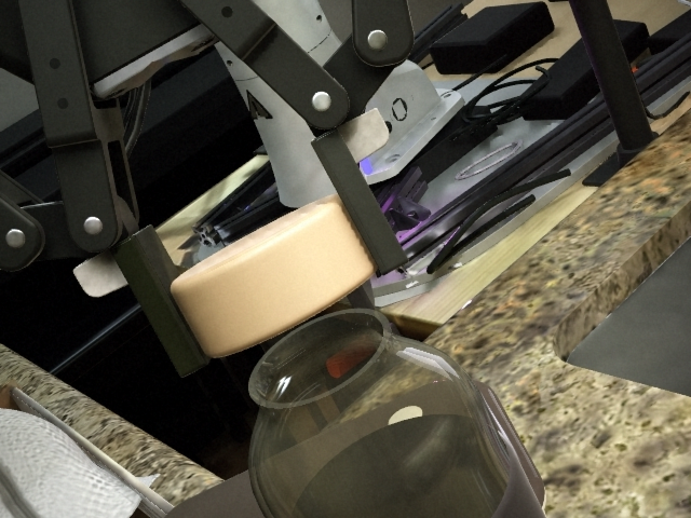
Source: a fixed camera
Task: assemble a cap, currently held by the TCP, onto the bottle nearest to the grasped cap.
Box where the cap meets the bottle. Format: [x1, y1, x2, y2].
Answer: [170, 168, 520, 518]
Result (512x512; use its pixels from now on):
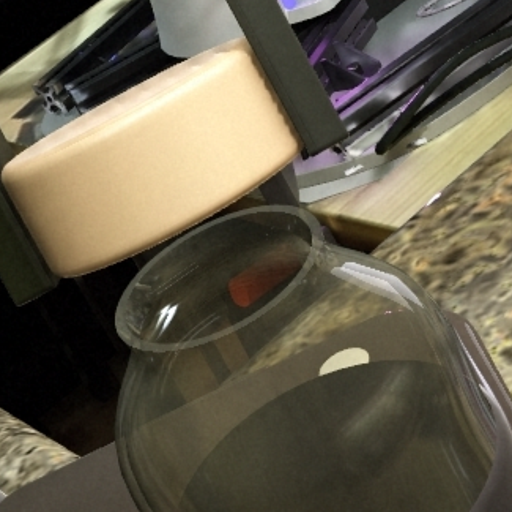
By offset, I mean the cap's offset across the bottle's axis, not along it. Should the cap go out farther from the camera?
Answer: Yes
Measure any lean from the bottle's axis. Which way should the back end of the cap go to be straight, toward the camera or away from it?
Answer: Toward the camera, by 17°.
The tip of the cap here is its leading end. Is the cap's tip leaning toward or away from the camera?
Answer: It's leaning toward the camera.
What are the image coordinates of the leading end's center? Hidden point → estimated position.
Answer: (183, 207)
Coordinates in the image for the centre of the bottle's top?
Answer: (217, 274)
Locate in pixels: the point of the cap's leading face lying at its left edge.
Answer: (56, 277)
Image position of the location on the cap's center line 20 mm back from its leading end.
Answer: (128, 106)
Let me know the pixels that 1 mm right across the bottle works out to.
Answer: 5.6
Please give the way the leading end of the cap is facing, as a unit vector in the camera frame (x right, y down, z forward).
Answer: [0.47, 0.87, 0.12]
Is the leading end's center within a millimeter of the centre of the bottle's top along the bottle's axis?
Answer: No
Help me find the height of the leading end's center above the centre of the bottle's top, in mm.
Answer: 15.9 mm
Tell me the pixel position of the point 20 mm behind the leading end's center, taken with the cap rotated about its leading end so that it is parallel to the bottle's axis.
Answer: (131, 113)
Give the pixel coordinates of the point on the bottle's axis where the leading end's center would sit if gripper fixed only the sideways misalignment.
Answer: (178, 203)
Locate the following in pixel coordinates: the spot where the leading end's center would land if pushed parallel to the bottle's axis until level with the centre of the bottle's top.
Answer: (222, 278)
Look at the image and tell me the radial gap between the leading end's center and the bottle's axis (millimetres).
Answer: 2.6 mm
